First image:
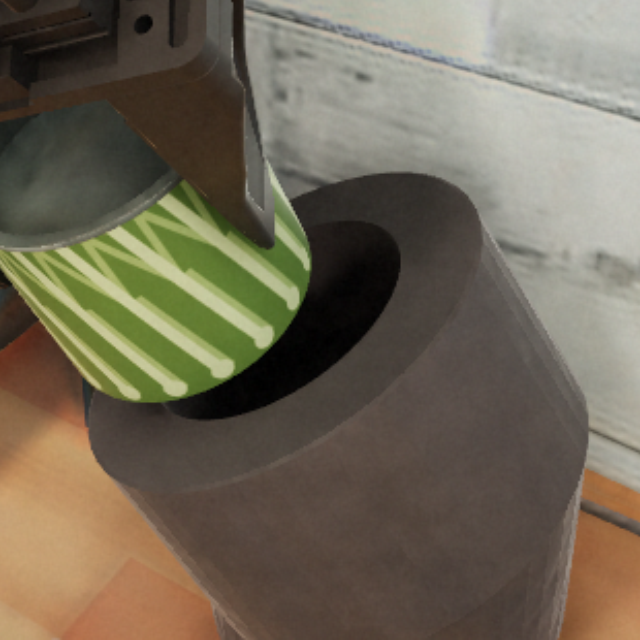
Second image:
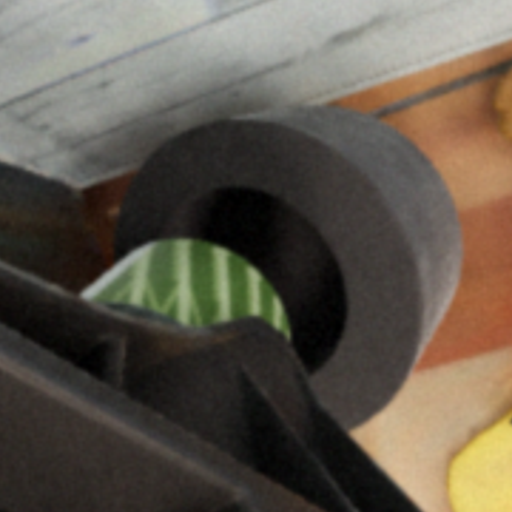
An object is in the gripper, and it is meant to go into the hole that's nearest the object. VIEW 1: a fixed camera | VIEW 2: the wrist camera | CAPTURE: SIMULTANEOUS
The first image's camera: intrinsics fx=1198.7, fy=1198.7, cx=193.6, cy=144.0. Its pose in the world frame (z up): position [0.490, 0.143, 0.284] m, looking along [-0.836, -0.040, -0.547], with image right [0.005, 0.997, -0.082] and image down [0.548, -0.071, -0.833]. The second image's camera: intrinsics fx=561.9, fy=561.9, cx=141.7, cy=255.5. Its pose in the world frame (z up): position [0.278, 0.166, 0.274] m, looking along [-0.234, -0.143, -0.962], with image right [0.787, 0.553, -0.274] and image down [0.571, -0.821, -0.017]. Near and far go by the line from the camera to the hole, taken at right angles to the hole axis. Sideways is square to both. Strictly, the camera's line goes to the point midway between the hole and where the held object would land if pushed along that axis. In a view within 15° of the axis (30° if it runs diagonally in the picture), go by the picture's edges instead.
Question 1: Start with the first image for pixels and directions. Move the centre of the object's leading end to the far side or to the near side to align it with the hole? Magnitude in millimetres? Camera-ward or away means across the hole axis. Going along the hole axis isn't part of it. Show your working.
The first image: leading end at (187, 292), hole at (273, 313)
The second image: leading end at (189, 332), hole at (240, 290)
Let g be the gap along the axis, d the offset away from the first image's camera, and s the offset to the right in the first image
s ≈ -14.3 mm
In the first image it looks 16.5 mm out along the axis: 0.88 g + 0.48 d + 0.01 s = 16.5
In the second image it looks 1.9 mm across the axis (down is positive): -0.77 d - 0.63 s = 1.9
Solving: g = 13.9 mm, d = 9.2 mm
Answer: 9.2 mm to the near side
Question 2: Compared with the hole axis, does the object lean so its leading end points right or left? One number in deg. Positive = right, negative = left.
-3
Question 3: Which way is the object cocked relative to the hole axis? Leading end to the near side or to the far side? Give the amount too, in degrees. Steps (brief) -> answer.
If it were straight, the object would be seen about 65° from end-on
It's seen about 48° from end-on
Its tail end leans 65 - 48 = 17° to the near side, so its leading end points to the far side
Answer: 17° to the far side
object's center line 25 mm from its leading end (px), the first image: (145, 225)
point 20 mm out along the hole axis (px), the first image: (231, 253)
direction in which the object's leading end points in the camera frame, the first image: [0.40, 0.70, 0.59]
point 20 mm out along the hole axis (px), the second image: (209, 312)
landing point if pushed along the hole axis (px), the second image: (210, 317)
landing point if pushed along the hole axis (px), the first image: (216, 333)
